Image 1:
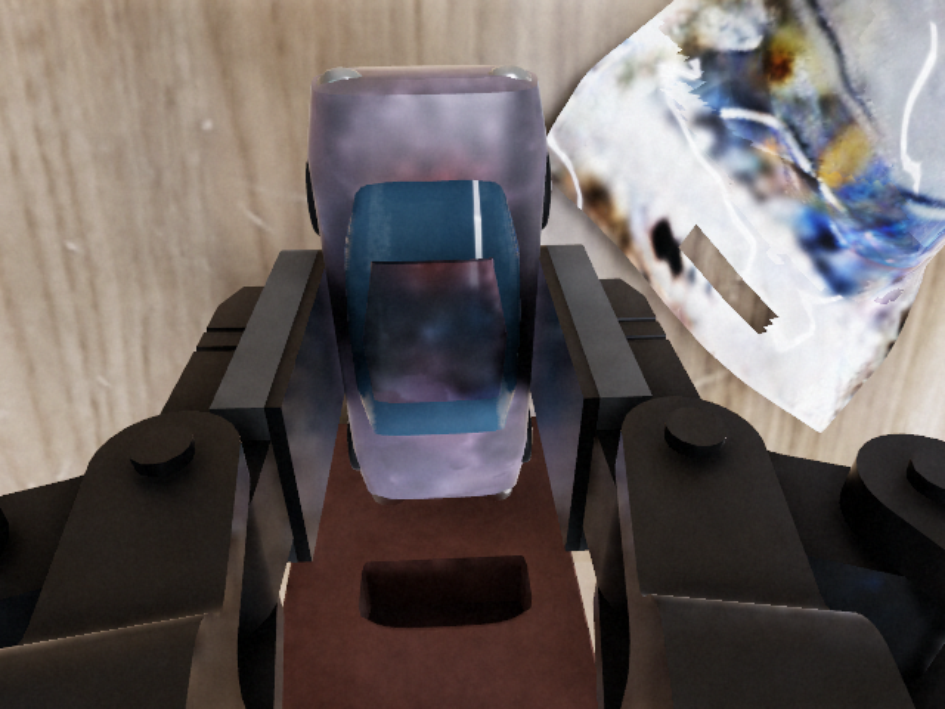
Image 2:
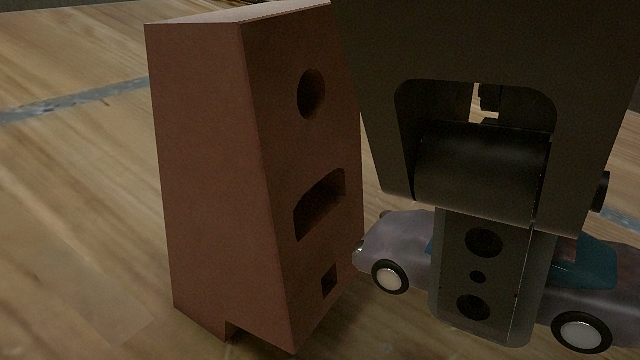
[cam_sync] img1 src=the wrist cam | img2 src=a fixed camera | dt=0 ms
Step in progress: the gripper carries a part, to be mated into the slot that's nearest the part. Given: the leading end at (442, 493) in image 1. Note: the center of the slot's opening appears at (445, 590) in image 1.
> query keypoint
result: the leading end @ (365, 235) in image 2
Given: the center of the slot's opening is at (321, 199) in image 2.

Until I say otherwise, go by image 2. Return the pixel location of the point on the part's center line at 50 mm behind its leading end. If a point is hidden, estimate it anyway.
(549, 278)
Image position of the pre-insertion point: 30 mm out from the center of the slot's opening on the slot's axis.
(411, 222)
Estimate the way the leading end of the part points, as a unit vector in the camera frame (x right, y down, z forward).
[-0.84, -0.13, 0.53]
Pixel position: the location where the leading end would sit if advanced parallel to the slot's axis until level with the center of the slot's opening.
(323, 223)
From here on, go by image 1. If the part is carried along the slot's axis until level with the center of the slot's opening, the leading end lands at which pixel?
(444, 548)
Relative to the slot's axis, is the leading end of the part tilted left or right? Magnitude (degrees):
right, 0.3°
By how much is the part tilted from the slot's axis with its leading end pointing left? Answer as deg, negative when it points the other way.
-0.3
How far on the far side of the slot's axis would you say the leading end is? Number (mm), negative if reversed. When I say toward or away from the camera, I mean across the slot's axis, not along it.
9.3
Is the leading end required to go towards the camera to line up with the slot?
yes
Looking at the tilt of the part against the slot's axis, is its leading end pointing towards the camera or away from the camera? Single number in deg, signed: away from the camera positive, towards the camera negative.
3.6
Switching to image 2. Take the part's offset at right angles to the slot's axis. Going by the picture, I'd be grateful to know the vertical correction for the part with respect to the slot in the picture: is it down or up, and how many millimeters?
Up, 7.4 mm
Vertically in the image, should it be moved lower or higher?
Higher
